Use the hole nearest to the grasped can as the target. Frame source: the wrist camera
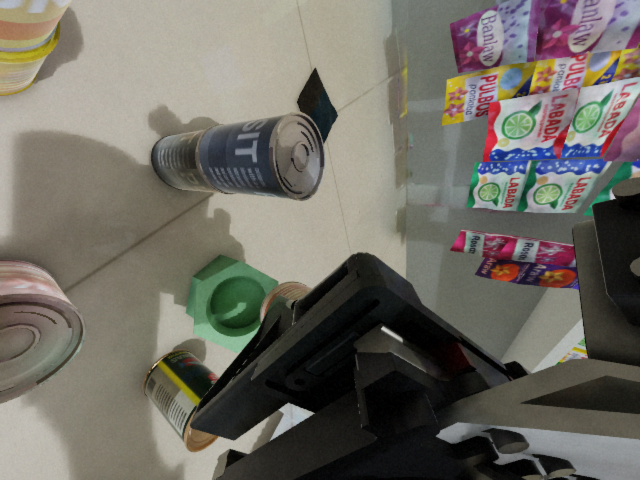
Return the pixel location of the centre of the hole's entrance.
(238, 305)
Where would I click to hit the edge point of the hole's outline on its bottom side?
(237, 336)
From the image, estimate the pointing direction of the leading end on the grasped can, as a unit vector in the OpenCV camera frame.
[-0.41, 0.05, 0.91]
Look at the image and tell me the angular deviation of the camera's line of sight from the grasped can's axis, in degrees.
22°
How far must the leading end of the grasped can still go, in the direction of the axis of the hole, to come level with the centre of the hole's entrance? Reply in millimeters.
Hard to tell when looking along the axis: roughly 26 to 51 mm. A look from the side would settle it.
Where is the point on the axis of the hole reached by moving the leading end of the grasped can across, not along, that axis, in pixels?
(238, 312)
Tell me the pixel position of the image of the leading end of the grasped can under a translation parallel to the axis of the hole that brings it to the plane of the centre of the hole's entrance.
(283, 305)
